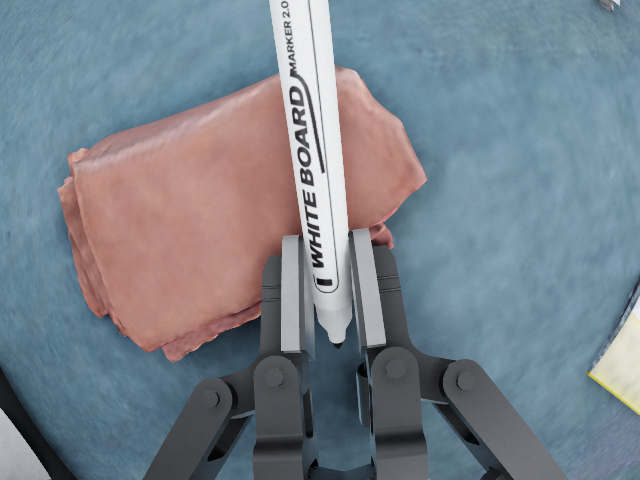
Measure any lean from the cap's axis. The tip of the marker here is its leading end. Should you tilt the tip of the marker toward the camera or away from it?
toward
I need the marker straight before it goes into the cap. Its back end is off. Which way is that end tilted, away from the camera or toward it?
Toward the camera.
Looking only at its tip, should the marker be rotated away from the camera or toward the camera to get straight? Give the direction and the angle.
Toward the camera, 14°
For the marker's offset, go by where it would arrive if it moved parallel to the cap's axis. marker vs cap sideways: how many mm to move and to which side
13.6 mm, right
